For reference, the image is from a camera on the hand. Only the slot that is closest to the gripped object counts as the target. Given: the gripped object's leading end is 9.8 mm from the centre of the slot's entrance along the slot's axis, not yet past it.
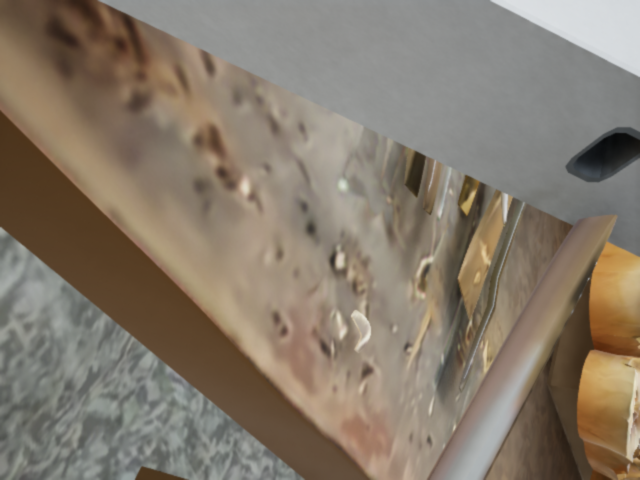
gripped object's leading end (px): [597, 217]
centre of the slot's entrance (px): [607, 156]
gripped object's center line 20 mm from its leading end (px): [521, 356]
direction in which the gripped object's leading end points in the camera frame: [0.51, -0.85, 0.12]
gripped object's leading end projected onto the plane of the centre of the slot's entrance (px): [607, 156]
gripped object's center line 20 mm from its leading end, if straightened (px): [571, 364]
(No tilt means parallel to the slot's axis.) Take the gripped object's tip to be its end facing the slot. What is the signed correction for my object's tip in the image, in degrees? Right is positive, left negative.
-17°
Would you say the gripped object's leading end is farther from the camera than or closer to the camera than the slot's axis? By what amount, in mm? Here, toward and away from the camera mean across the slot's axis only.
0 mm
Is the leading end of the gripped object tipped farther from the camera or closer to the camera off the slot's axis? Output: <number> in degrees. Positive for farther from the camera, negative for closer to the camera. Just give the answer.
-14
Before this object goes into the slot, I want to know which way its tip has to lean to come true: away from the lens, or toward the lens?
Away from the lens
